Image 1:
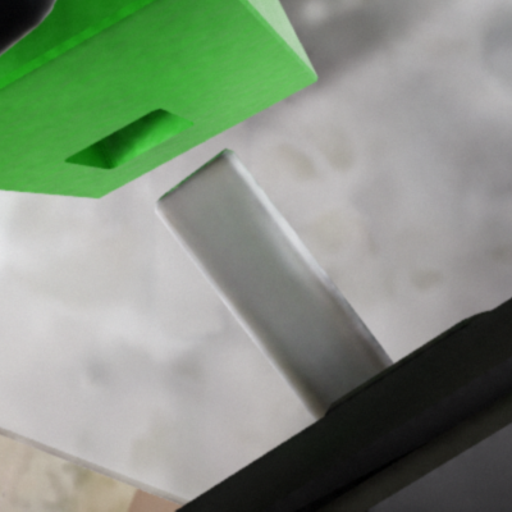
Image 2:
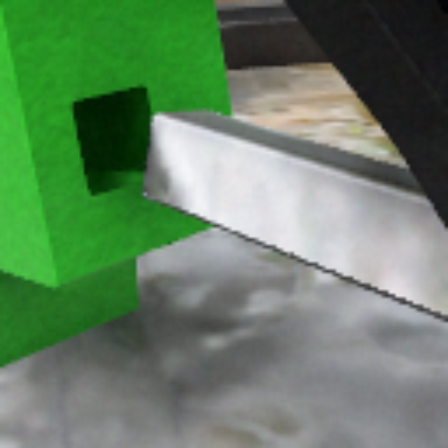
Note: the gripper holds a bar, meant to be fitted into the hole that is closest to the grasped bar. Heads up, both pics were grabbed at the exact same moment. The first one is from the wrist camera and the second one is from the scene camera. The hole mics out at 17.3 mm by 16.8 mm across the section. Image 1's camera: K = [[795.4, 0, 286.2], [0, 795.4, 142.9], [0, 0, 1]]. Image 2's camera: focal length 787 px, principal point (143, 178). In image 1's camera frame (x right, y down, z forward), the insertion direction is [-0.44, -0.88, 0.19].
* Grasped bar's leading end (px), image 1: (192, 174)
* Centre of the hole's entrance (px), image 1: (133, 141)
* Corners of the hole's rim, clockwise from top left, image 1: (61, 161), (158, 107), (196, 123), (111, 170)
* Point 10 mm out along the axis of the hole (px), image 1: (159, 198)
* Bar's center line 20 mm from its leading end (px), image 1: (268, 274)
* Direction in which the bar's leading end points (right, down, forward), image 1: [-0.60, -0.80, -0.07]
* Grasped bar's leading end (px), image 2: (172, 151)
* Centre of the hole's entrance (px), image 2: (118, 139)
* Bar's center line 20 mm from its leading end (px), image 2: (263, 184)
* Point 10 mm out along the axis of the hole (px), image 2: (150, 140)
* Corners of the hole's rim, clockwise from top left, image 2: (70, 101), (146, 84), (162, 174), (88, 197)
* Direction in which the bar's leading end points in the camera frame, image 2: [-0.72, -0.29, 0.64]
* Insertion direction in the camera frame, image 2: [-0.58, -0.05, 0.81]
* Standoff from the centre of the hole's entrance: 8.3 mm
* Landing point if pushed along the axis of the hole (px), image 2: (145, 150)
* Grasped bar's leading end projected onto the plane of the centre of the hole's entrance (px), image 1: (170, 127)

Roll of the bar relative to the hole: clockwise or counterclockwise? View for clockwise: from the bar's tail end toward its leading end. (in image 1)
Clockwise

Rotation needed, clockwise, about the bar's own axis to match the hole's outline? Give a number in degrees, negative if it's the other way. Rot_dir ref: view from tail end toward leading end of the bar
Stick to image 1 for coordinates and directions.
-11

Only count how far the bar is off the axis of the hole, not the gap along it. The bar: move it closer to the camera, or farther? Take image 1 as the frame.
Closer

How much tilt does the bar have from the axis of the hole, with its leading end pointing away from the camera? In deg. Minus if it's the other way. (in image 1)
-14

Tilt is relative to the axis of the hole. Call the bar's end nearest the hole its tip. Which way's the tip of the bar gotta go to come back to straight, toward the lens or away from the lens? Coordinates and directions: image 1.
Away

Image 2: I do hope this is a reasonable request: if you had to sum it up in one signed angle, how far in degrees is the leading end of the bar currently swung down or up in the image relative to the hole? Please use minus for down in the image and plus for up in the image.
+14°
